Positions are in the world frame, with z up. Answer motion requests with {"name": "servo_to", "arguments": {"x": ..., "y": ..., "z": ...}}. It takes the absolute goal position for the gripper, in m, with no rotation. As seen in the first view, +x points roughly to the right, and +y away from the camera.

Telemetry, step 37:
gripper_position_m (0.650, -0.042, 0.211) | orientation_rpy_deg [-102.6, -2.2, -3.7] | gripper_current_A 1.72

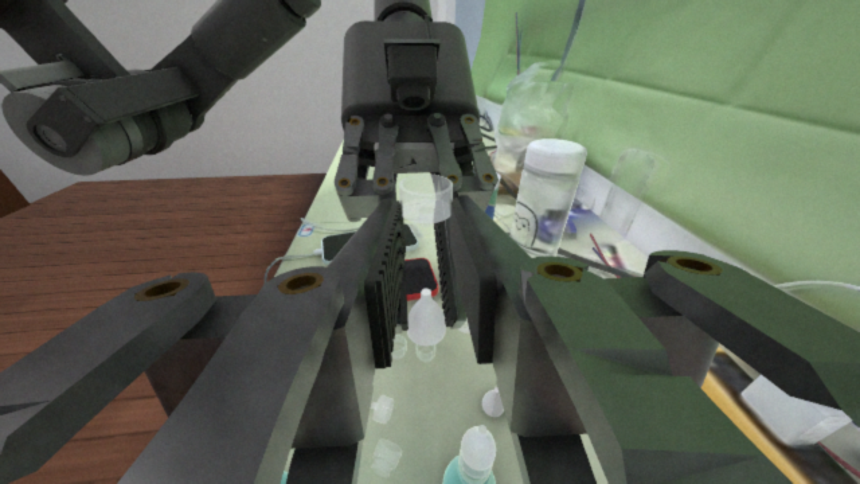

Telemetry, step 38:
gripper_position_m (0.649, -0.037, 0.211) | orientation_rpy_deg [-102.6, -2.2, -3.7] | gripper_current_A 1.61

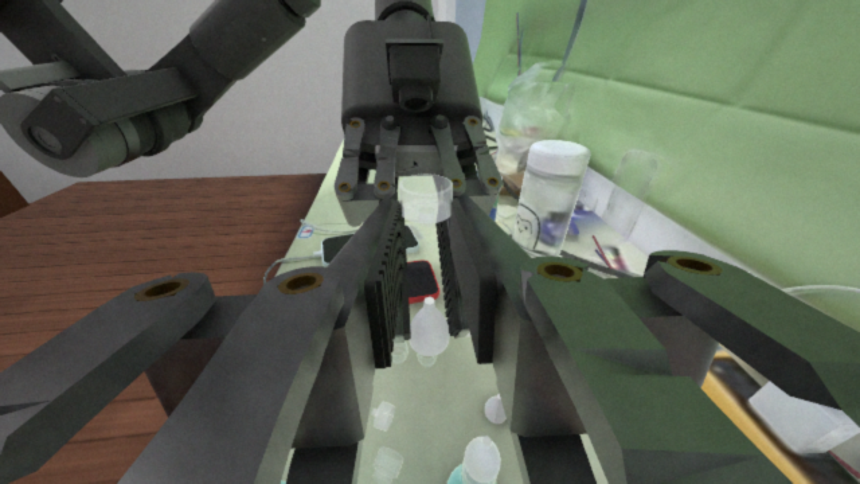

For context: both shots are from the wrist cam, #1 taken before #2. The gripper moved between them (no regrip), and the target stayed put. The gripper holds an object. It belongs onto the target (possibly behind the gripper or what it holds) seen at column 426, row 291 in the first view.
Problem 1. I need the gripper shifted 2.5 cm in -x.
{"name": "servo_to", "arguments": {"x": 0.624, "y": -0.037, "z": 0.211}}
